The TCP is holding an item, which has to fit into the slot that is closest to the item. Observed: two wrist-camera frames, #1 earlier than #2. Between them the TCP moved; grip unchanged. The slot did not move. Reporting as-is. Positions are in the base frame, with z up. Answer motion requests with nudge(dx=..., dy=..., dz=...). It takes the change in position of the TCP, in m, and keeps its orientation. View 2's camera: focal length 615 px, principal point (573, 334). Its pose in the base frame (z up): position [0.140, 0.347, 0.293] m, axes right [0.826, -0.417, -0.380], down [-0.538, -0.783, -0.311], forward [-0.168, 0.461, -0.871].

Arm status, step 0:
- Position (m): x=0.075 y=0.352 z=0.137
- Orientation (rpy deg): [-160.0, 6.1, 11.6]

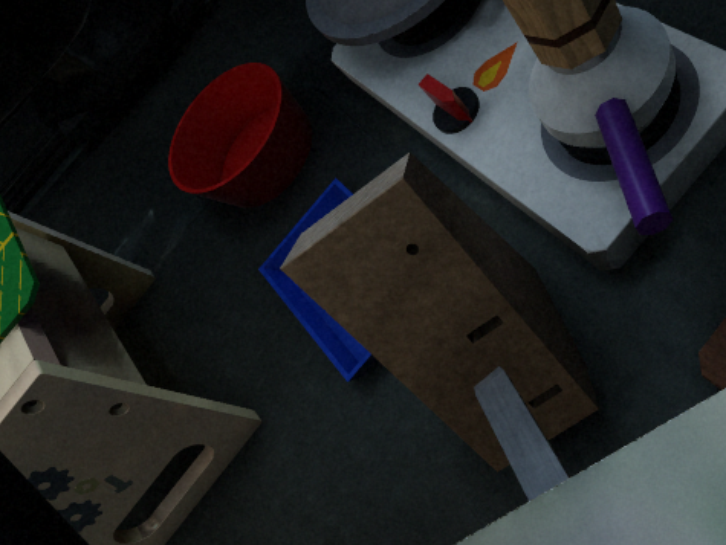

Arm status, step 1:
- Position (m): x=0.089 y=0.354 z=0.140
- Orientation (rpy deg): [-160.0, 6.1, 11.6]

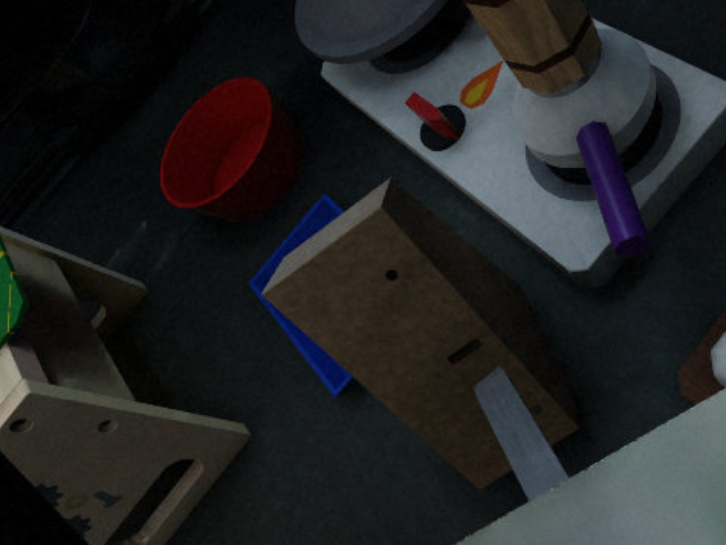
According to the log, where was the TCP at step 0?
x=0.075 y=0.352 z=0.137
